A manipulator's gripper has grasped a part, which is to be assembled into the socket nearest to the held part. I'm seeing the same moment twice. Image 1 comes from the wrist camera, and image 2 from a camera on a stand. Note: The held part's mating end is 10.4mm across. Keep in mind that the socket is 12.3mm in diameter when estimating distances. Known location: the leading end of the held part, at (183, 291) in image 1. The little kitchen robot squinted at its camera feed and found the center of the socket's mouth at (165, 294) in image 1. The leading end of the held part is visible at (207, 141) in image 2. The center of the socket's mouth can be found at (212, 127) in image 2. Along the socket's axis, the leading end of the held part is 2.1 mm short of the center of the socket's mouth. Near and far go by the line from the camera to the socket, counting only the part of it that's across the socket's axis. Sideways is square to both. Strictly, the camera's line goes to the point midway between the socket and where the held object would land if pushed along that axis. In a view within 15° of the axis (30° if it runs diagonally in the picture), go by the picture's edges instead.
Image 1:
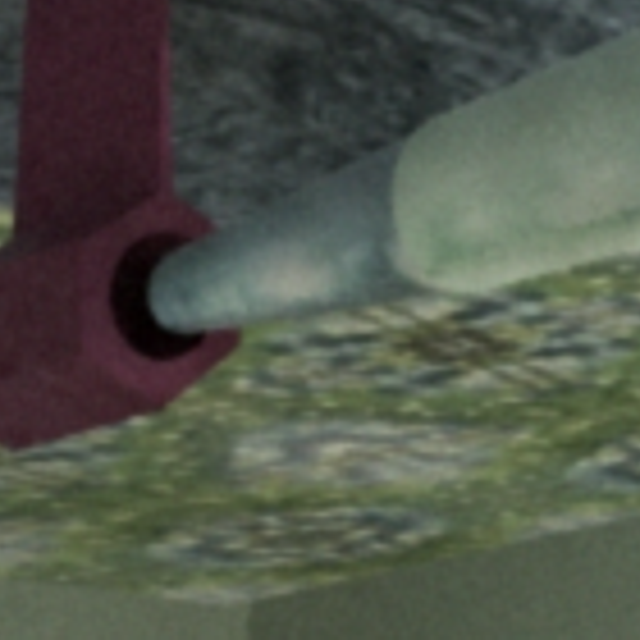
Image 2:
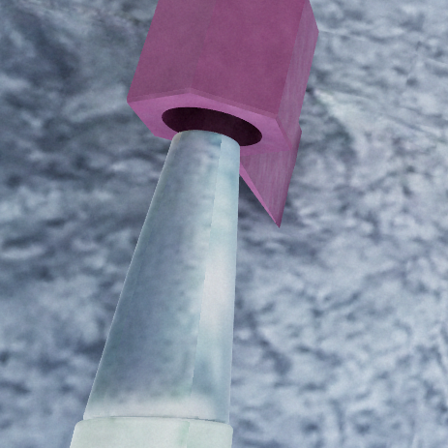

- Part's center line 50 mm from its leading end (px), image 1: (594, 165)
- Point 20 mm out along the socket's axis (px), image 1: (329, 244)
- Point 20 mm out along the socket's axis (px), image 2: (172, 274)
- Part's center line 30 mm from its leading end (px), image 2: (158, 375)
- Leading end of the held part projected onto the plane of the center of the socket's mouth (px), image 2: (211, 127)
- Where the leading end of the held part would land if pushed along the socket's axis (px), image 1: (166, 296)
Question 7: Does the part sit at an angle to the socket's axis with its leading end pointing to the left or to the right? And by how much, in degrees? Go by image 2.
Left, 3°
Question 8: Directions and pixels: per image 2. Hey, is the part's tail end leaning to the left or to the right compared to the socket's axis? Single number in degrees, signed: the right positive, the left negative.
+3
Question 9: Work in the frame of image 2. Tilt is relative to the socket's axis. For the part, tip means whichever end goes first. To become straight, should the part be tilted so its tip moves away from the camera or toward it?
It should be tilted so its tip moves toward the camera.
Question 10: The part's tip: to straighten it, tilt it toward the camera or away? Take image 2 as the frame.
Toward, by 2°.
